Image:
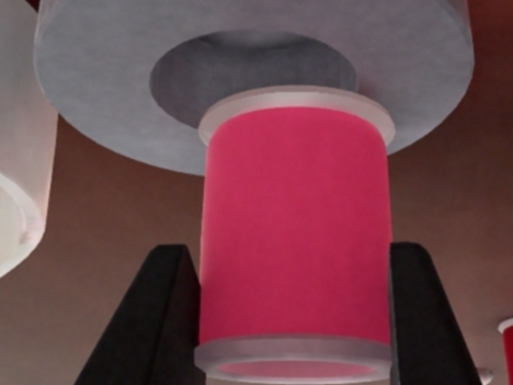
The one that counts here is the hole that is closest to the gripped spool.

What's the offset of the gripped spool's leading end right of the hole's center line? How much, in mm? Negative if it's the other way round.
+4.9
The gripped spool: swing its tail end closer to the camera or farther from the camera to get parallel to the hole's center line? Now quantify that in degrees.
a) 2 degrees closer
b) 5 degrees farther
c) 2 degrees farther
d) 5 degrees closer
d
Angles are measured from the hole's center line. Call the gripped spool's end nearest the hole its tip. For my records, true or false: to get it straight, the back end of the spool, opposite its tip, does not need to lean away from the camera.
True
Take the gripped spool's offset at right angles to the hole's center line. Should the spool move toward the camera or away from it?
toward
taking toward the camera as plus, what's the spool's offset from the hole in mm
-1.5 mm
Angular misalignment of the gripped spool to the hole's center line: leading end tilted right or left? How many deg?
right, 1 degree
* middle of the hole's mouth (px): [254, 89]
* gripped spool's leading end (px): [296, 127]
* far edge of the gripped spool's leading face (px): [294, 162]
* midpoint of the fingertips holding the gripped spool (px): [291, 270]
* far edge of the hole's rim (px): [256, 138]
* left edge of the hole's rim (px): [149, 90]
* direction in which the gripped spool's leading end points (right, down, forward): [0.02, -0.93, 0.37]
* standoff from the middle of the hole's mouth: 4.3 mm
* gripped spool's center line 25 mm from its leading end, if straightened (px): [300, 340]
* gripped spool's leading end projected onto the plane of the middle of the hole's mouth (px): [295, 95]
